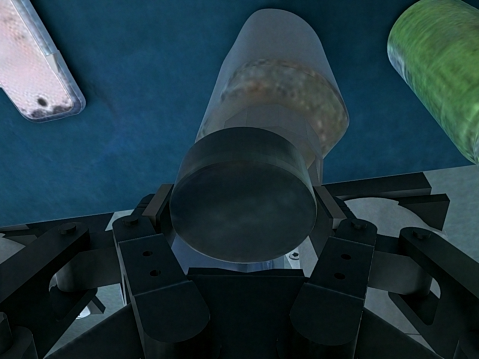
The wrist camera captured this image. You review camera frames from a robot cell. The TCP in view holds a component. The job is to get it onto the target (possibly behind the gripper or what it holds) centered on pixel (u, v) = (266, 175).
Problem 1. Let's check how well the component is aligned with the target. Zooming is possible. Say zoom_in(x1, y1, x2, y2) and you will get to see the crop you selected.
zoom_in(90, 60, 370, 340)
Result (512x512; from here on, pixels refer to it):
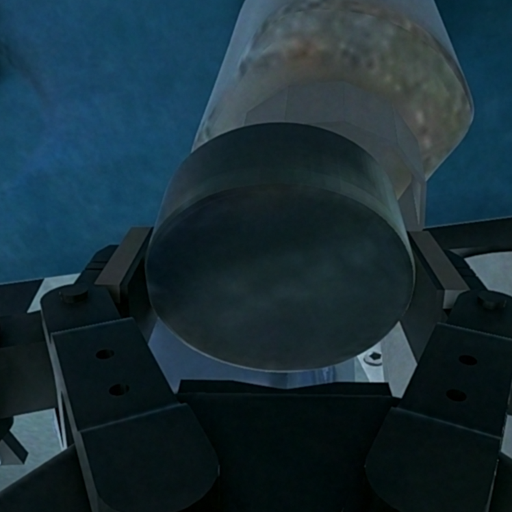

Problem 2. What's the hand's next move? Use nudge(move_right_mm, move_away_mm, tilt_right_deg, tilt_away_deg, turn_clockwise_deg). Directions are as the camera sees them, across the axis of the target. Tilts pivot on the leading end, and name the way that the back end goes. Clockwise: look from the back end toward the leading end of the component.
nudge(10.7, -0.6, -4, 1, 0)

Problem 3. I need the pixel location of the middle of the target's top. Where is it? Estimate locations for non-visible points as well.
[322, 211]

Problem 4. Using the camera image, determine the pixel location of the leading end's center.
[280, 224]

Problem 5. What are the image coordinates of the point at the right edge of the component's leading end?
[398, 227]

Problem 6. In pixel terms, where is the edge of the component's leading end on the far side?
[277, 305]

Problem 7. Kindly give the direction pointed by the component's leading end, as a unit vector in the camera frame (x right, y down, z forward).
[0.01, -0.63, 0.78]

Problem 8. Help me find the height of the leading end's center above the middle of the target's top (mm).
6.0 mm

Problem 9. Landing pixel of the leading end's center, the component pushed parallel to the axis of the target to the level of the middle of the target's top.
[281, 210]

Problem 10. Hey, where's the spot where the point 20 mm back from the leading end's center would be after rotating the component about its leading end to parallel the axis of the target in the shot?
[274, 279]
